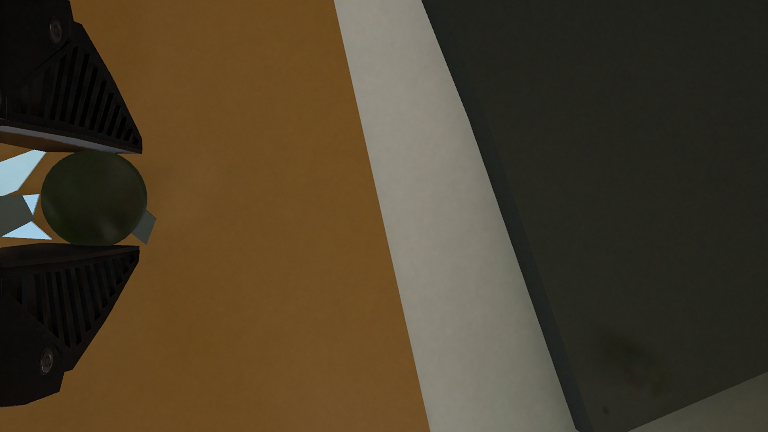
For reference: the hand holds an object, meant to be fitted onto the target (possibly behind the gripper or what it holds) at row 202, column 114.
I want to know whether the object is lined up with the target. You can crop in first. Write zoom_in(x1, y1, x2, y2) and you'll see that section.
zoom_in(0, 80, 170, 250)
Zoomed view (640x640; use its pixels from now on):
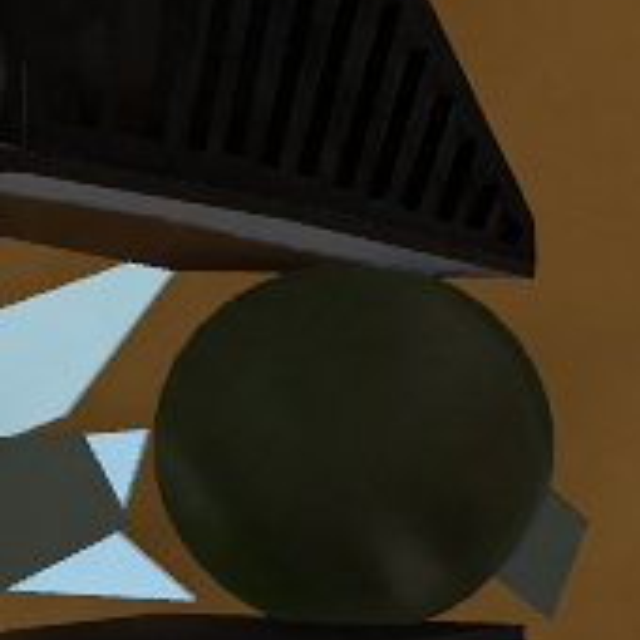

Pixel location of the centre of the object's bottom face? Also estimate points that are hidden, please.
(368, 441)

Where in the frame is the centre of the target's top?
(430, 460)

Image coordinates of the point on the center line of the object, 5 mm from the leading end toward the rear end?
(353, 449)

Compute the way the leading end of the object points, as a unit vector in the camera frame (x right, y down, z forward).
[-0.16, -0.13, 0.98]

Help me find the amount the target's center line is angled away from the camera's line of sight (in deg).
7

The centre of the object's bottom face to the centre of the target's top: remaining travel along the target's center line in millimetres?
Unclear when looking along the axis: roughly 19 to 45 mm. A side view would settle it.

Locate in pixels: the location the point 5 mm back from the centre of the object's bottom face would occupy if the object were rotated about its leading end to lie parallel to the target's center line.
(358, 443)

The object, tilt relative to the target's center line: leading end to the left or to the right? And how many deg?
4 degrees right

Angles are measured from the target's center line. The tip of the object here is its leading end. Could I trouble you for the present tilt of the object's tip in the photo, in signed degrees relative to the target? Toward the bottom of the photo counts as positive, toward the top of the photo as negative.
-4°

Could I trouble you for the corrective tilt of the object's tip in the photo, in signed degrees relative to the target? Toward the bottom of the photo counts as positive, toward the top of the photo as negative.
+4°

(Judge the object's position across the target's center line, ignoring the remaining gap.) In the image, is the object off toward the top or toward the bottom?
Top

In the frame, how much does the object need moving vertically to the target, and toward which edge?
2 mm, toward the bottom edge
